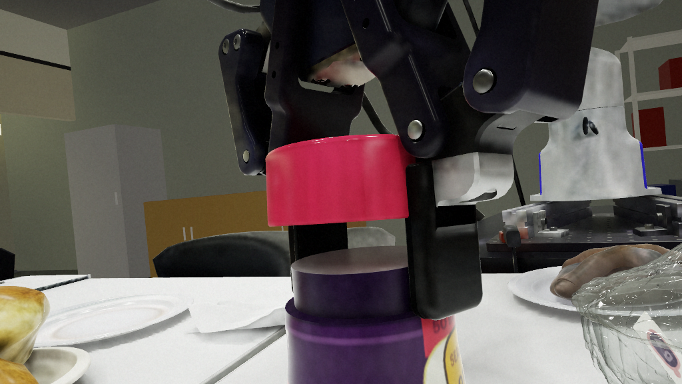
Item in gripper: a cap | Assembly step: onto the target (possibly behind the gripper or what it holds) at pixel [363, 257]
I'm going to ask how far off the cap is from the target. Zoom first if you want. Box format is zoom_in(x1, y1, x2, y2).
zoom_in(180, 60, 490, 370)
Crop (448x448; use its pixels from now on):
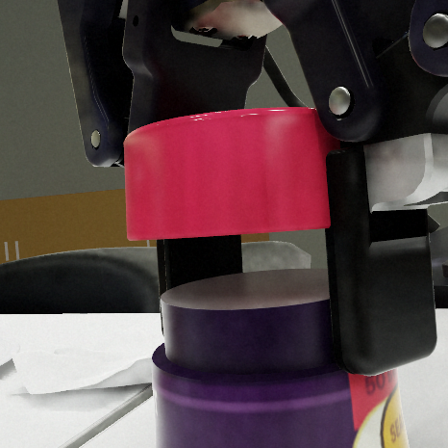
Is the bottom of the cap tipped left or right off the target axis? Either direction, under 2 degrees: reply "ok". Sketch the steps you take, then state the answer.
Bottom at [253, 231]
20 mm back along its center line: [246, 133]
If it were straight, that would be at [244, 133]
The difference has a component of 2.2 px right
At about 4.93 px/mm, that's 2.2 / 4.93 = 0.4 mm
Its top leans asin(0.4 / 20) = 1° that way, so its bottom points left
Answer: ok
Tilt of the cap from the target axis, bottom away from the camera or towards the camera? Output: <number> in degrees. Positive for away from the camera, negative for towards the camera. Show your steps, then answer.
If it were straight, the cap would be seen about 85° from end-on
It's seen about 89° from end-on
Its top leans 89 - 85 = 4° away from the camera, so its bottom points towards the camera
Answer: -4
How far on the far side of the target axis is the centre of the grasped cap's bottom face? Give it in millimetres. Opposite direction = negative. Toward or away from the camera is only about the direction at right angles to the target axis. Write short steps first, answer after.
Bottom at [253, 231], target at [265, 285]
Gap along the axis ≈ 10.9 mm
Pushed straight on, it lands at [258, 285]
Its miss has a component of 1.1 px away from the camera
Scale that way ≈ 0.85 px/mm
Offset = 1.1 / 0.85 = 1.3 mm
Answer: 1.3
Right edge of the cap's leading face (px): [379, 223]
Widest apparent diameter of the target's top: 213 px
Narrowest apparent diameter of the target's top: 37 px
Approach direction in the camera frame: [0.09, 1.00, 0.01]
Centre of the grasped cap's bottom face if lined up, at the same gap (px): [260, 231]
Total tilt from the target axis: 4 degrees
